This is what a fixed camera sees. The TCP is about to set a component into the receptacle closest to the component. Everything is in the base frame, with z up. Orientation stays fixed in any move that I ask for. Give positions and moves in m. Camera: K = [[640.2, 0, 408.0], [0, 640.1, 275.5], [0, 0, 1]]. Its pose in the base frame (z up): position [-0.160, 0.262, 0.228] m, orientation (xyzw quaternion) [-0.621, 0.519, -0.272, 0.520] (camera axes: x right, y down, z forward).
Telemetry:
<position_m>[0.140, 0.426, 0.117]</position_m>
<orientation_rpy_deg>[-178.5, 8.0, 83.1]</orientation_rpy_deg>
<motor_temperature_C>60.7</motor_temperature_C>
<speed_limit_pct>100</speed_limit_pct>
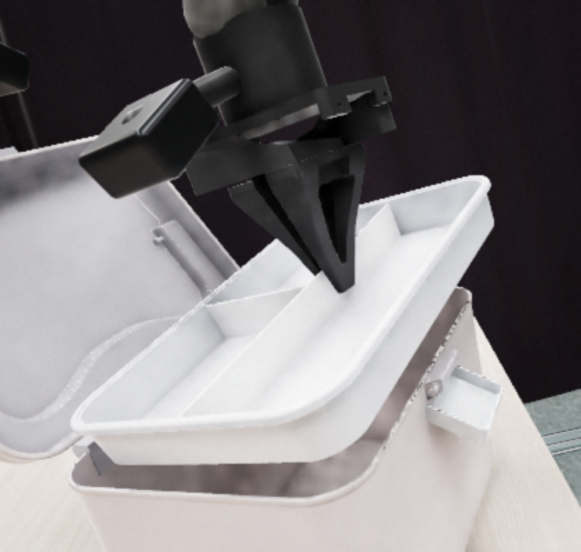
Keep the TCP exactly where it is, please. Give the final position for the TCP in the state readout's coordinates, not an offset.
[0.140, 0.426, 0.117]

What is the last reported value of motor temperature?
60.7 C
